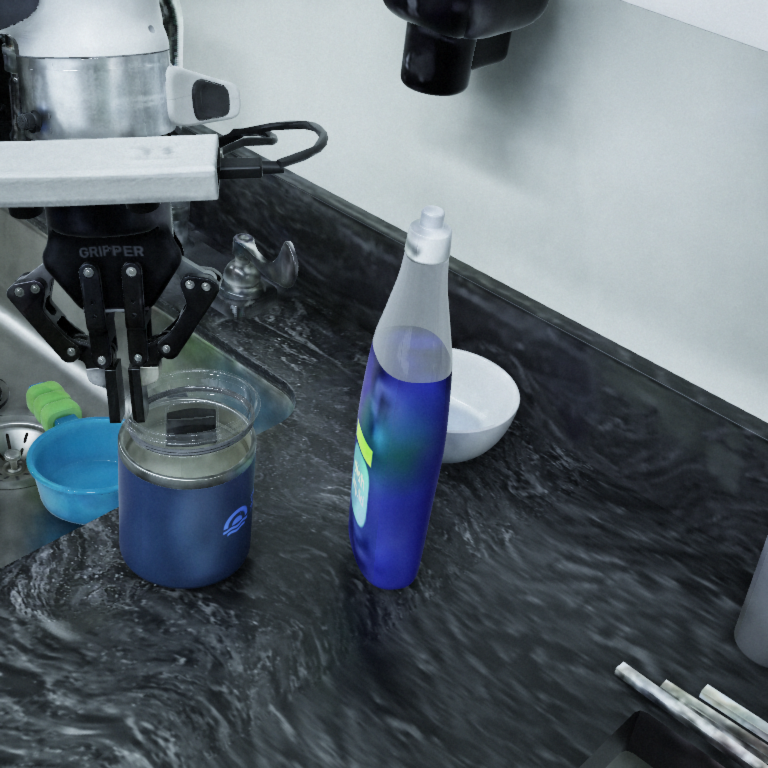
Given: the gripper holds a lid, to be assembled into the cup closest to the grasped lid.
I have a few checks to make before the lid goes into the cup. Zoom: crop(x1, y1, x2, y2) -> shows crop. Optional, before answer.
crop(30, 320, 310, 600)
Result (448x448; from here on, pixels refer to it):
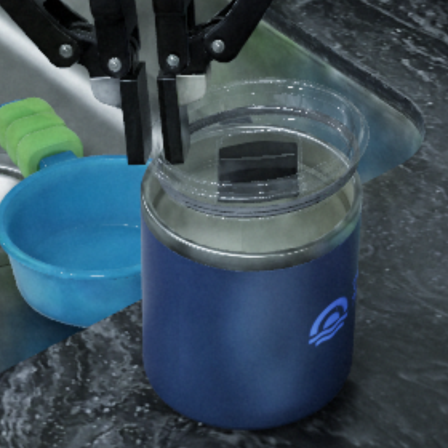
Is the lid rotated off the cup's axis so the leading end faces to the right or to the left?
Right
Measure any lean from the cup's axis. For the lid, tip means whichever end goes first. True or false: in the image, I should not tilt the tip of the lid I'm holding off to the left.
False
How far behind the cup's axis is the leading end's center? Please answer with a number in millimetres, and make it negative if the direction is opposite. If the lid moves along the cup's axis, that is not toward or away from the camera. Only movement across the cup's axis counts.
3.0
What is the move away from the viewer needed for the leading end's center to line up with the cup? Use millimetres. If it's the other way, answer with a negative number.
-3.0
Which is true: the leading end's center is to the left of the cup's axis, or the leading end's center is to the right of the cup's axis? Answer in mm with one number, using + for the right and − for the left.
2.8
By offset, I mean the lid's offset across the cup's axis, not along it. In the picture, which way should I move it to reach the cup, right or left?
left
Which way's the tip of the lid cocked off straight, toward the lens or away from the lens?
Toward
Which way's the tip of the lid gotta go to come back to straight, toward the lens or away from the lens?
Away
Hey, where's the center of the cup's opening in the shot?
(252, 185)
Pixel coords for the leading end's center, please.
(259, 168)
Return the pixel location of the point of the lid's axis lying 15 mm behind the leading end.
(256, 137)
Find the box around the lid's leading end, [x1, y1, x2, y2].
[160, 118, 357, 223]
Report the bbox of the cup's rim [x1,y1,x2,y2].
[148, 126, 354, 251]
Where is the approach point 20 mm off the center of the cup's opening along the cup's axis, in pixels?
(253, 146)
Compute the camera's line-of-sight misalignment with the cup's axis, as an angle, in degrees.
52 degrees
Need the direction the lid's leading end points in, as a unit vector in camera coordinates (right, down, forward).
[0.00, 0.86, 0.50]
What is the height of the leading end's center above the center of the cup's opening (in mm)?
6.8 mm
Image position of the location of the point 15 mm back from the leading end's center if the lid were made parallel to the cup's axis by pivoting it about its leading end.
(260, 138)
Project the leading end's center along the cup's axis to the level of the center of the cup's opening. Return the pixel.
(259, 181)
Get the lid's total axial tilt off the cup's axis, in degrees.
8 degrees
